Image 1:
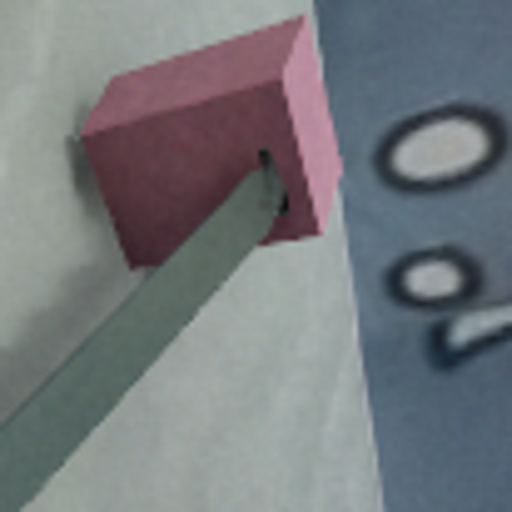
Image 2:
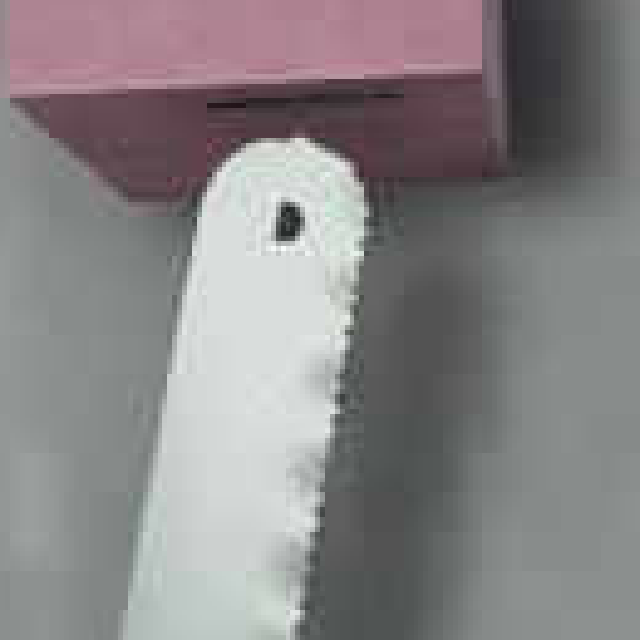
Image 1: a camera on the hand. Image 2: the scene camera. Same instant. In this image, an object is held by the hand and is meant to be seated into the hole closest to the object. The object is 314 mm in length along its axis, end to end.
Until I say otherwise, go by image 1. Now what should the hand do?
Swing the object's tail end 11° right and 7° farther from the camera, pivoting on its leading end. Then guide it straight in.
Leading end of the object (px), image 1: (272, 190)
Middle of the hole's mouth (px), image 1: (275, 182)
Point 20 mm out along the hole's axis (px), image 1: (252, 246)
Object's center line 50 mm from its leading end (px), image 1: (151, 320)
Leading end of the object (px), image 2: (301, 137)
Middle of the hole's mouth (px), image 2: (300, 99)
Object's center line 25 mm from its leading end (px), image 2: (235, 503)
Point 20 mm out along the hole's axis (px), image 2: (301, 387)
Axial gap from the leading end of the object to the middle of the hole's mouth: 2.7 mm
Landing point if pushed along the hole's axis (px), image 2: (300, 99)
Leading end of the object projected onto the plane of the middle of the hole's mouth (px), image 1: (275, 182)

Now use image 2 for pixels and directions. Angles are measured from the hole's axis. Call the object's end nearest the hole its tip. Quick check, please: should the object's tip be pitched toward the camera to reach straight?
No

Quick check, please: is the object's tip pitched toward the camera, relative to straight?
Yes
